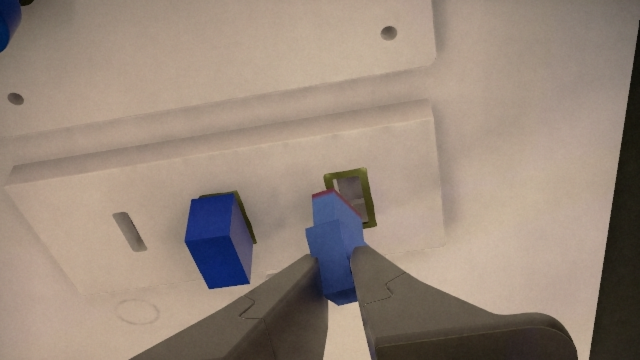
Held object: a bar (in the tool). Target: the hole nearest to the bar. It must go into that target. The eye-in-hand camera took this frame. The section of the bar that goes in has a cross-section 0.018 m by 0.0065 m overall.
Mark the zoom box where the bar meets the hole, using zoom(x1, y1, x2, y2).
zoom(220, 110, 420, 310)
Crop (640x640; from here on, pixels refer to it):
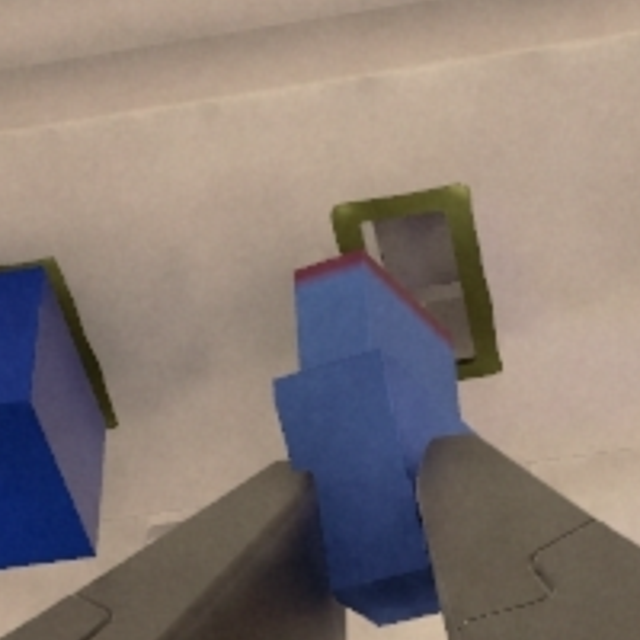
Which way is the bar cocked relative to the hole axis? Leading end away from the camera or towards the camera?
Towards
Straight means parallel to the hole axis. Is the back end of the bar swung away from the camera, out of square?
Yes
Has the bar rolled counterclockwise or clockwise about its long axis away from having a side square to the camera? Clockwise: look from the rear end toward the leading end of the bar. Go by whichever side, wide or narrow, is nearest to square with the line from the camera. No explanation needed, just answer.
Counterclockwise
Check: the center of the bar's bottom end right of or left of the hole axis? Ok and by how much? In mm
Left, 4 mm
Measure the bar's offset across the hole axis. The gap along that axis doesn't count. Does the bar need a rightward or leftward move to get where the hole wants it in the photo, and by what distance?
Rightward, 4 mm
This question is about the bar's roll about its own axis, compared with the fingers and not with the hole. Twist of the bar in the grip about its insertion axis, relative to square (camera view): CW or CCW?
CCW
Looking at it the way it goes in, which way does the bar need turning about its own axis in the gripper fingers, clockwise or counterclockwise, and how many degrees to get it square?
16.1° clockwise
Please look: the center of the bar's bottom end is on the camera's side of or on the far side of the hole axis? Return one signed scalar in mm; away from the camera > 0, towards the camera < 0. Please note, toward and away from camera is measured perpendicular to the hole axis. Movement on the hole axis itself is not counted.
-4
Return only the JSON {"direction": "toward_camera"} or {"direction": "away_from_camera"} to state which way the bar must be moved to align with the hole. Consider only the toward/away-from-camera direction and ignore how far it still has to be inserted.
{"direction": "away_from_camera"}
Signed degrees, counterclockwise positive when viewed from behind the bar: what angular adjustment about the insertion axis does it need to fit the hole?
-16.6
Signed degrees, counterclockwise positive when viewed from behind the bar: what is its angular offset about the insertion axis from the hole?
+16.6
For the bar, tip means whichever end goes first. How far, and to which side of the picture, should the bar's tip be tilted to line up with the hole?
2.2° to the right
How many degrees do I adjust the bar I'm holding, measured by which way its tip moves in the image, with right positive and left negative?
2.2°
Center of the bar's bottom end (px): [375, 304]
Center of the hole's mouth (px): [419, 295]
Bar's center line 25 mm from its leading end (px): [402, 584]
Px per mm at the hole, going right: 11.5
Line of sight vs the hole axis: 45.5 degrees
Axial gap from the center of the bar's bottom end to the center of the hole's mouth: 5 mm
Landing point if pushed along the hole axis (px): [373, 262]
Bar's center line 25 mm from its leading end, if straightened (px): [386, 540]
